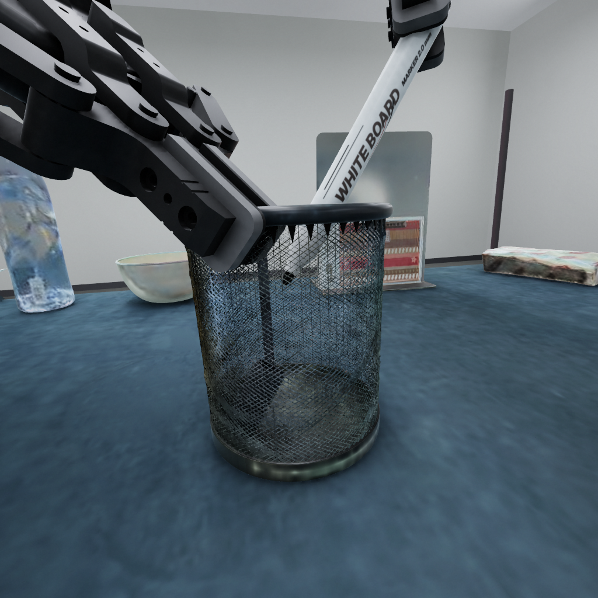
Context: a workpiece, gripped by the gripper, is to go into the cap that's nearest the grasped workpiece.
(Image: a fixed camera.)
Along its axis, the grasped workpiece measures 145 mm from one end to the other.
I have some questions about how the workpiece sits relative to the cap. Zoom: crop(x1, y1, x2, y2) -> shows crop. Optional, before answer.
crop(150, 230, 330, 410)
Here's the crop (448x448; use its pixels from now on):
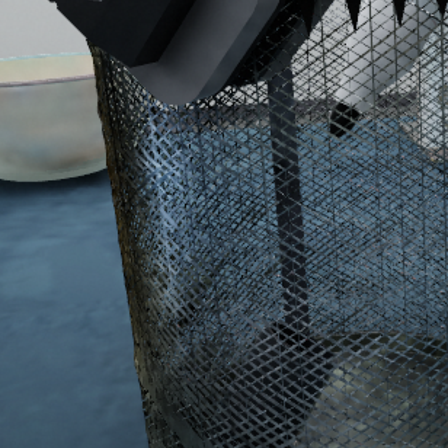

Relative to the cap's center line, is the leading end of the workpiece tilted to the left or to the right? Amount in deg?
0°

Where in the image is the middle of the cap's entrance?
(302, 342)

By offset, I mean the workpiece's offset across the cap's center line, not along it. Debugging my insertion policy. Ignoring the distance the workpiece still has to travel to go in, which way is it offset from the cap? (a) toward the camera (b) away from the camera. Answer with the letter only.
b

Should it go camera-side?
Yes.

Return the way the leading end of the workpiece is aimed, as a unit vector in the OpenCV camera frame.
[-0.48, 0.88, -0.02]

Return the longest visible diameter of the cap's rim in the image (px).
73 px

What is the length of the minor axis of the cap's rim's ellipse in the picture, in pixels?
18 px

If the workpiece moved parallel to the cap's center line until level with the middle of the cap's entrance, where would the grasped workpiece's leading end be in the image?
(242, 306)

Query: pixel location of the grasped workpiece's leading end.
(333, 137)

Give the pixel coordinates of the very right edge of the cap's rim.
(334, 359)

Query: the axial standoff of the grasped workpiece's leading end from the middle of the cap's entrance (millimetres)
34.2 mm

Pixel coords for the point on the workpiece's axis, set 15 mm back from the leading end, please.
(373, 63)
